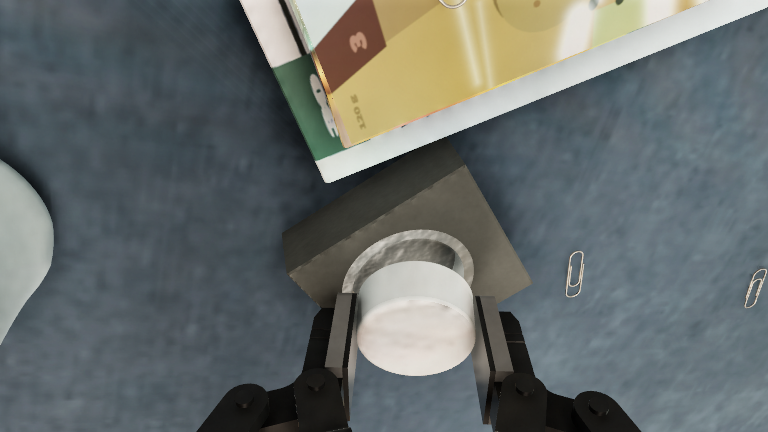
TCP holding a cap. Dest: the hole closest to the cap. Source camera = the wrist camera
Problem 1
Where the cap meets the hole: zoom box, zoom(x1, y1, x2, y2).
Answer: zoom(320, 170, 530, 380)
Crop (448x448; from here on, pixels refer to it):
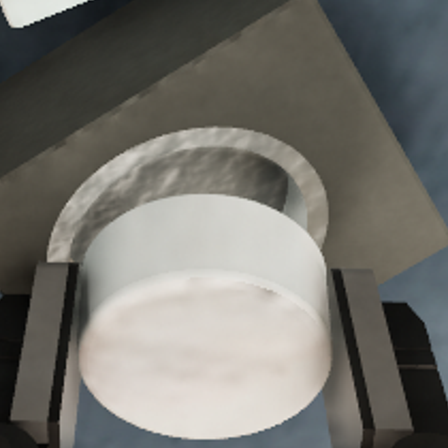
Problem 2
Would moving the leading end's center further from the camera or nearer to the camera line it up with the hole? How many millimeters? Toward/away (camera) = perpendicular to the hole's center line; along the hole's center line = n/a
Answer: 1.8 mm nearer
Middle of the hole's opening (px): [190, 245]
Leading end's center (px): [202, 282]
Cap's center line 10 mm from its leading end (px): [203, 329]
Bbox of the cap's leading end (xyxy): [80, 192, 326, 361]
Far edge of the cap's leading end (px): [232, 359]
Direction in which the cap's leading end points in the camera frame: [0.03, -0.62, 0.78]
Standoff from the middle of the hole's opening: 7.3 mm
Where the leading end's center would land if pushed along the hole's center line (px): [191, 252]
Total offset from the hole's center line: 1.8 mm
